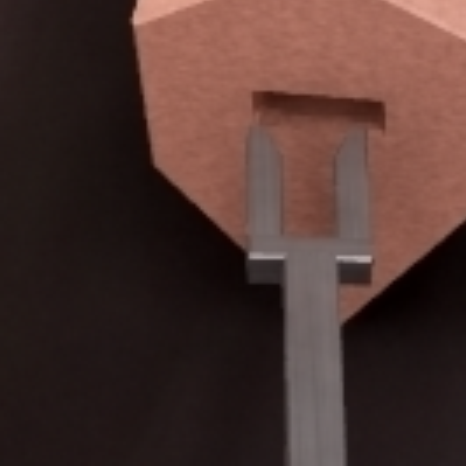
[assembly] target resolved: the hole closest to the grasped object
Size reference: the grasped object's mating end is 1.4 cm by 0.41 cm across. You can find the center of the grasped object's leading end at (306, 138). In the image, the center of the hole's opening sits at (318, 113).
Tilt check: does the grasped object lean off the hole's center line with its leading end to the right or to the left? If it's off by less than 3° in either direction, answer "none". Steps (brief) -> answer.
Leading end at (306, 138)
30 mm back along its center line: (311, 322)
If it were straight, that would be at (264, 339)
The difference has a component of 42.6 px to the right
At about 9.13 px/mm, that's 42.6 / 9.13 = 4.7 mm
Its tail end leans asin(4.7 / 30) = 9° that way, so its leading end points to the left
Answer: Left

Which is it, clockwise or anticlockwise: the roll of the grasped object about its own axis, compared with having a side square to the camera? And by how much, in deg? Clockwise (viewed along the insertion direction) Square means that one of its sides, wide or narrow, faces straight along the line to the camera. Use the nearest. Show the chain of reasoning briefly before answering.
Across its leading end, its midline runs from (246, 136) to (365, 140)
Square to the camera, that would run from (246, 140) to (365, 137)
So it's rolled about 5° clockwise
Answer: 5° clockwise

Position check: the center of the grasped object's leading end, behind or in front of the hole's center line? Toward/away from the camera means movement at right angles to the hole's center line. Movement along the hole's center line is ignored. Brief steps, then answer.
Leading end at (306, 138), hole at (318, 113)
Gap along the axis ≈ 7.4 mm
Pushed straight in, it lands at (315, 93)
Its miss has a component of 19.3 px toward the viewer
Scale that way ≈ 5.61 px/mm
Offset = 19.3 / 5.61 = 3.4 mm
Answer: In front

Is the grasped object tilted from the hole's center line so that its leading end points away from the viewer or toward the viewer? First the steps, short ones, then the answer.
If it were straight, the grasped object would be seen about 49° from end-on
It's seen about 42° from end-on
Its tail end leans 49 - 42 = 7° toward the viewer, so its leading end points away from the viewer
Answer: Away

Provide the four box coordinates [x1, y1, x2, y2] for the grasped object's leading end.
[246, 123, 366, 153]

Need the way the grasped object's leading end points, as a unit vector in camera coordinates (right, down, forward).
[-0.03, -0.73, 0.68]

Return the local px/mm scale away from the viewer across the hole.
5.6

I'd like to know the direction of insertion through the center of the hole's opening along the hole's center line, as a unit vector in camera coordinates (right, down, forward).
[0.15, -0.79, 0.59]

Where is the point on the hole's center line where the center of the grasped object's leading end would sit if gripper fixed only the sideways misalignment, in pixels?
(309, 158)
